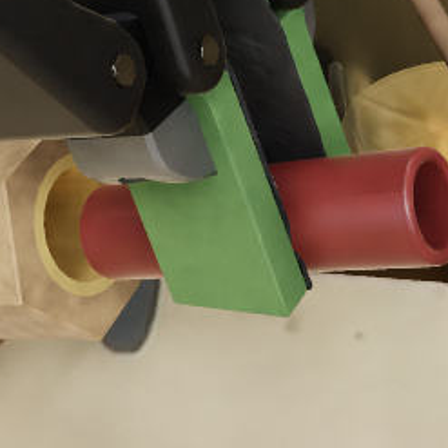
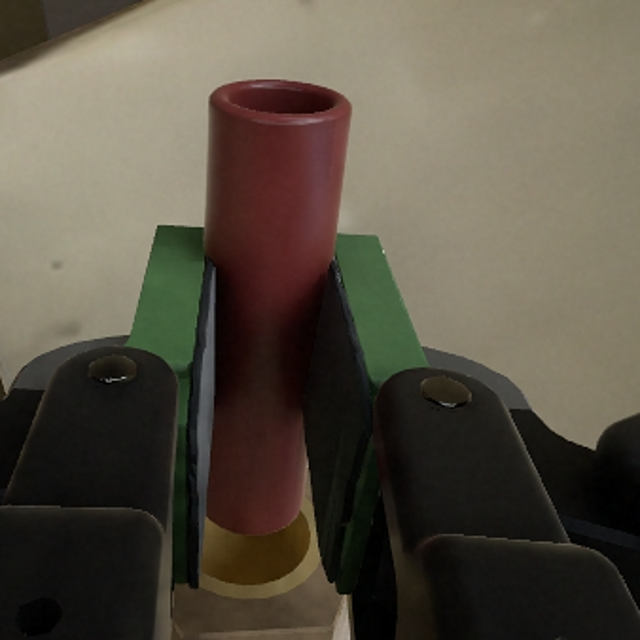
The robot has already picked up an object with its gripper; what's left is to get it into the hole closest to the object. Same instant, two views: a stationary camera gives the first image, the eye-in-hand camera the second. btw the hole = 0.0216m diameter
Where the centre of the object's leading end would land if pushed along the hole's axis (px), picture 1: (88, 232)
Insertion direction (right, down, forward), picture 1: [-0.75, 0.18, 0.63]
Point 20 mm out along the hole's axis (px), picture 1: (167, 216)
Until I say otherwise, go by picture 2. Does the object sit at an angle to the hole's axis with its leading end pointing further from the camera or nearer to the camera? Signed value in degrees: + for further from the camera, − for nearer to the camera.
1
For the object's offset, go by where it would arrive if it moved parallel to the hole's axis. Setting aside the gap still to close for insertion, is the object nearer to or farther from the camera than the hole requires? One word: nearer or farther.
farther
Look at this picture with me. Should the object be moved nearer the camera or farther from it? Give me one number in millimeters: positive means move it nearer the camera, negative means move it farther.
+1.8 mm
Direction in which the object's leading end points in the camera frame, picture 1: [-0.75, 0.19, 0.63]
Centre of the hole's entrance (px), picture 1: (85, 222)
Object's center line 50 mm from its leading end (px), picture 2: (271, 215)
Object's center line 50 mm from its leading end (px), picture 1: (344, 212)
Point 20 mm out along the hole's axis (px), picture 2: (251, 434)
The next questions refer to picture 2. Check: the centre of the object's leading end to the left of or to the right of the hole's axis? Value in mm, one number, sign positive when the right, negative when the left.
0.4
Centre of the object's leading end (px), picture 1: (110, 231)
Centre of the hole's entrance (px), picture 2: (244, 529)
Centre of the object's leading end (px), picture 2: (249, 495)
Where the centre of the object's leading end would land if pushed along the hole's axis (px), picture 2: (247, 521)
